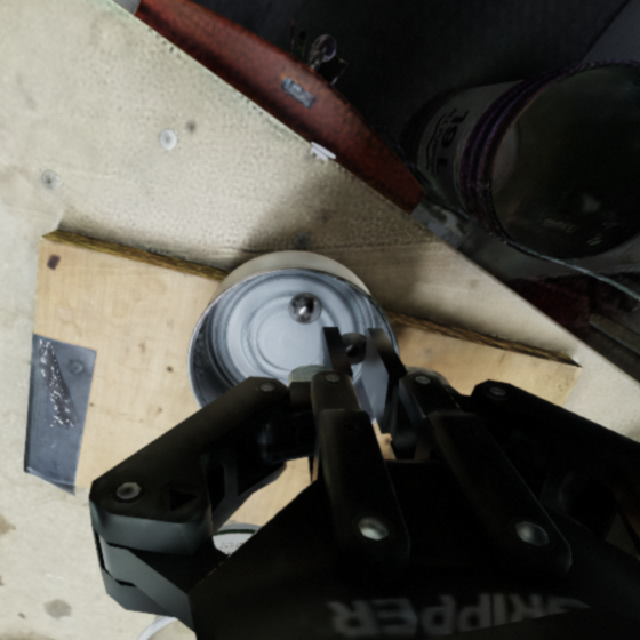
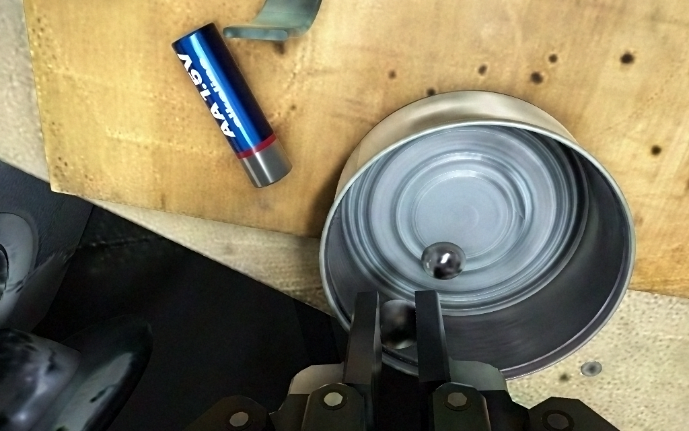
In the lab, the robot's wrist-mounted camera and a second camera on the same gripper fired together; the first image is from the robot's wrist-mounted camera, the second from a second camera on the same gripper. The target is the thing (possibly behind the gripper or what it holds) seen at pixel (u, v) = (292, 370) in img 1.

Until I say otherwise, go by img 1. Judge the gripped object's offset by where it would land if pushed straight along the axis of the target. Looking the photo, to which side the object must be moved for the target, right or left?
Left
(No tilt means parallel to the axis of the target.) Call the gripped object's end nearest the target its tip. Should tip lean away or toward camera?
away
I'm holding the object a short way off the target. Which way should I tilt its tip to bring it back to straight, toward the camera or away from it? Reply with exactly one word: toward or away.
away
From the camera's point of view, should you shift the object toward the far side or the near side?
The far side
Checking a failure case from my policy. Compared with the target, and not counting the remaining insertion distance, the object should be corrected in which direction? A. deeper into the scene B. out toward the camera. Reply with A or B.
A
